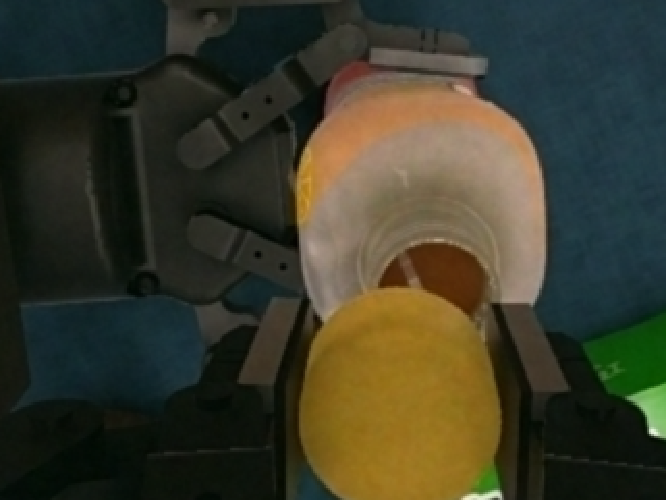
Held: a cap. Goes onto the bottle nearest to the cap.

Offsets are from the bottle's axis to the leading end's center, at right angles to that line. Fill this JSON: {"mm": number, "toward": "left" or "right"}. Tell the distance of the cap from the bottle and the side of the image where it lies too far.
{"mm": 8.2, "toward": "left"}
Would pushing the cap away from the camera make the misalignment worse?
Yes
